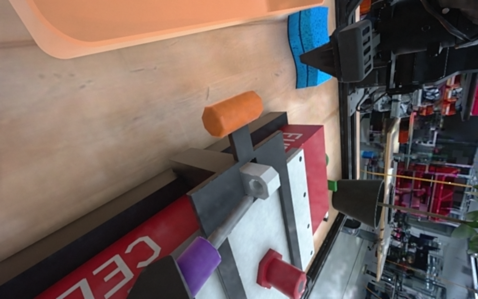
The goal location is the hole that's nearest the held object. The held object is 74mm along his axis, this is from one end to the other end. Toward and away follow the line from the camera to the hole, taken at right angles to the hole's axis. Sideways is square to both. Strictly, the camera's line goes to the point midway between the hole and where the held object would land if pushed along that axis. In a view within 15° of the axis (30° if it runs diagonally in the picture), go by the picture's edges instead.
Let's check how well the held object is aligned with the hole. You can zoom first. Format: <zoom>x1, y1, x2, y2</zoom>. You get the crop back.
<zoom>190, 150, 290, 250</zoom>
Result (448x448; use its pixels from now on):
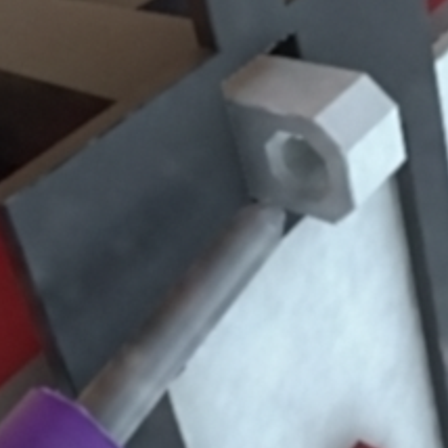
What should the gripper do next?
Tilt the held object's rear end 7° up in the image, pivoting on its leading end. Shift the held object 2 mm up in the image and 1 mm farther from the camera. Then guide it straight in.
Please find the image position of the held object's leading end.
[275, 207]
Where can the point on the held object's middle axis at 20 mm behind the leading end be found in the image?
[174, 330]
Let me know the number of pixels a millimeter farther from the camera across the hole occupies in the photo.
4.7
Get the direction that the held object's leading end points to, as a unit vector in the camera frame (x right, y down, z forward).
[0.58, -0.51, 0.64]
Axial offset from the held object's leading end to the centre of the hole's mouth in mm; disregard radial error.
7 mm
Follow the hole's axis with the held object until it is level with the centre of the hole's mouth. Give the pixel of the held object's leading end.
[310, 175]
